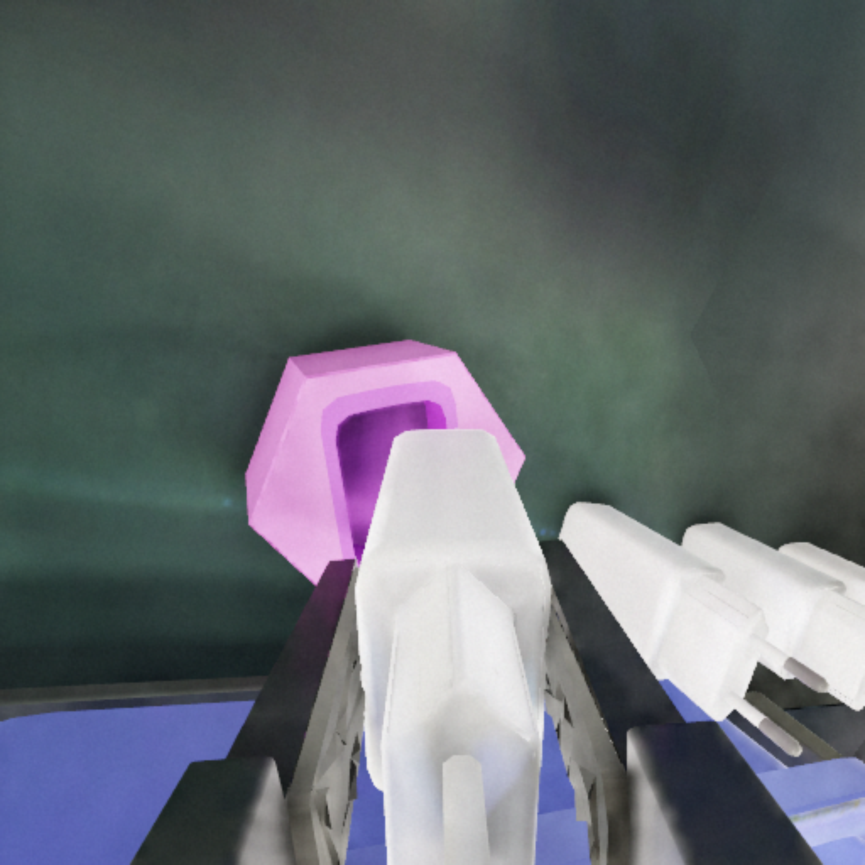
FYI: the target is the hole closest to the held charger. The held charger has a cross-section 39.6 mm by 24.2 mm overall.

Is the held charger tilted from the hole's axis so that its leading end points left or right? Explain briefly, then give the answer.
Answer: Leading end at (445, 509)
50 mm back along its center line: (452, 663)
If it were straight, that would be at (576, 645)
The difference has a component of 116.2 px left
At about 6.47 px/mm, that's 116.2 / 6.47 = 18.0 mm
Its back end leans asin(18.0 / 50) = 21° that way, so its leading end points right
Final answer: right

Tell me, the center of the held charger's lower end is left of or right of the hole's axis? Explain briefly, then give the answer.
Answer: Leading end at (445, 509), hole at (400, 488)
Gap along the axis ≈ 15.7 mm
Pushed straight in, it lands at (422, 485)
Its miss has a component of 22.3 px right
Scale that way ≈ 3.68 px/mm
Offset = 22.3 / 3.68 = 6.1 mm
Final answer: right

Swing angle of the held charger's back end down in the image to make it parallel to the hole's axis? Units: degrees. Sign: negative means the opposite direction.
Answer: 0

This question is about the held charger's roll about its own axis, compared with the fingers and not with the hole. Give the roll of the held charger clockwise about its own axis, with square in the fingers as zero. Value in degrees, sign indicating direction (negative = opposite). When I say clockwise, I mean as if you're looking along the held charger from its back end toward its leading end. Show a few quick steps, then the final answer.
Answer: Across its leading end, its midline runs from (393, 509) to (496, 508)
Square in the fingers, that would run from (393, 513) to (496, 504)
So it's rolled about 5° clockwise
Final answer: +5

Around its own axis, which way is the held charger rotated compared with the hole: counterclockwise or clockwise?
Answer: clockwise

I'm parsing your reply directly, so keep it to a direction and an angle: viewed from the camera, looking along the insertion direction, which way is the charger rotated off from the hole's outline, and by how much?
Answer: clockwise 5°

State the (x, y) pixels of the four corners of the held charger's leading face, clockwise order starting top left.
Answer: (390, 428), (498, 426), (495, 582), (396, 583)

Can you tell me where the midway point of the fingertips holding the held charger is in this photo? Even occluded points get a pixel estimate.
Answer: (449, 596)

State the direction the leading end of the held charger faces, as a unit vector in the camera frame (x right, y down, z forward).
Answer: [0.00, -0.28, 0.96]

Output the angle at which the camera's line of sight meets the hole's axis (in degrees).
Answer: 28 deg
